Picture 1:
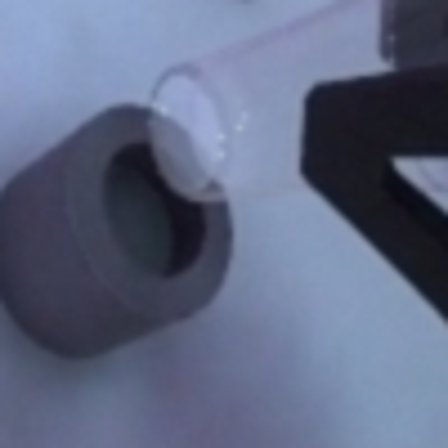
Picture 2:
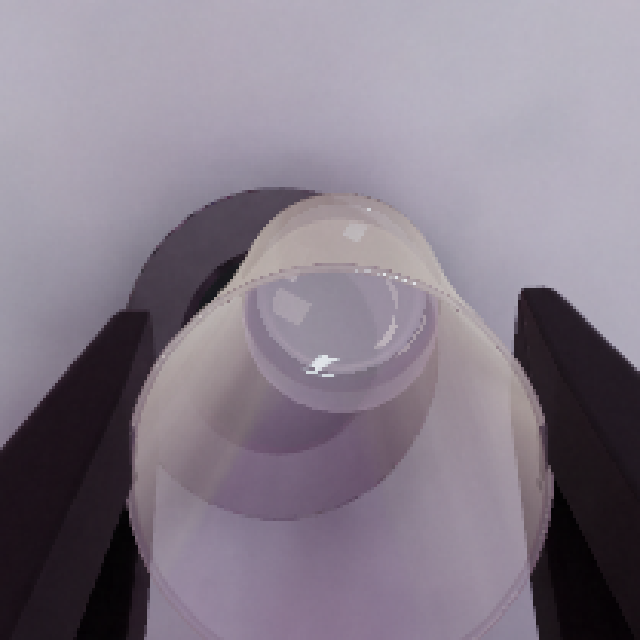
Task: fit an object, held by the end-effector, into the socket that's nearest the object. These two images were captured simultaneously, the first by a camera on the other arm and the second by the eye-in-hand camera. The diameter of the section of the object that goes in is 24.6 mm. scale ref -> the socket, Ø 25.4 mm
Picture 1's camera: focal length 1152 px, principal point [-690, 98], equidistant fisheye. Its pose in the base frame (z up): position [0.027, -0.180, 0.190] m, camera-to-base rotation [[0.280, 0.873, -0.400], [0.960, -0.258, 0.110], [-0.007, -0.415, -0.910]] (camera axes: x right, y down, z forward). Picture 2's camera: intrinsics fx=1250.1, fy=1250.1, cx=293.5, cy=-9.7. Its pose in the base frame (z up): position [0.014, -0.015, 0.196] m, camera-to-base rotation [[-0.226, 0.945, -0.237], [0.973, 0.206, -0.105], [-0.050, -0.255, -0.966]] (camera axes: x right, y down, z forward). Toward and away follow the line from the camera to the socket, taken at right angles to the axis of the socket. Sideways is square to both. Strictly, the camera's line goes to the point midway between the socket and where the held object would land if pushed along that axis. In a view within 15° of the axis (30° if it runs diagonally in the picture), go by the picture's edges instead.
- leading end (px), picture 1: [186, 134]
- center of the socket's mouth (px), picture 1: [155, 208]
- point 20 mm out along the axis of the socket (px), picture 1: [224, 166]
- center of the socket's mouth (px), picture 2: [277, 348]
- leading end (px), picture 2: [341, 288]
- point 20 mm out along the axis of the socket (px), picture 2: [266, 352]
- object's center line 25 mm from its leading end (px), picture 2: [338, 354]
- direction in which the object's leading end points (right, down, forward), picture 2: [0.05, -0.03, 1.00]
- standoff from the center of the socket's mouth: 9.2 mm
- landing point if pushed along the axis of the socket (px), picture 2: [342, 290]
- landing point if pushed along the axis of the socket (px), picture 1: [156, 154]
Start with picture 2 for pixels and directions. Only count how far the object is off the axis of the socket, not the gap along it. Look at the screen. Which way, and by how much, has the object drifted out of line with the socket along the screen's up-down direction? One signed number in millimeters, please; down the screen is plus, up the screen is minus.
-7.1 mm
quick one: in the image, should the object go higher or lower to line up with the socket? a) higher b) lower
b
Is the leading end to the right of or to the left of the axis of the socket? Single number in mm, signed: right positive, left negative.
8.2
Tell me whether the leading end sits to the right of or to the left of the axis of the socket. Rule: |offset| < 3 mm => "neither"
right
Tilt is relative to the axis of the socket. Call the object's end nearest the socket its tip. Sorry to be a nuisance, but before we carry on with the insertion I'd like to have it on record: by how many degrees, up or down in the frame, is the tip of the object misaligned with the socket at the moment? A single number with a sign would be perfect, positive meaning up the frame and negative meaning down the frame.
+16°
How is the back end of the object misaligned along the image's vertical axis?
Tilted down
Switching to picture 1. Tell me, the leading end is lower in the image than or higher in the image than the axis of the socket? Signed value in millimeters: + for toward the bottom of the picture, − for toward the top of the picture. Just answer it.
-8.3
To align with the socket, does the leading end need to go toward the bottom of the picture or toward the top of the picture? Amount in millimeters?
8.3 mm down
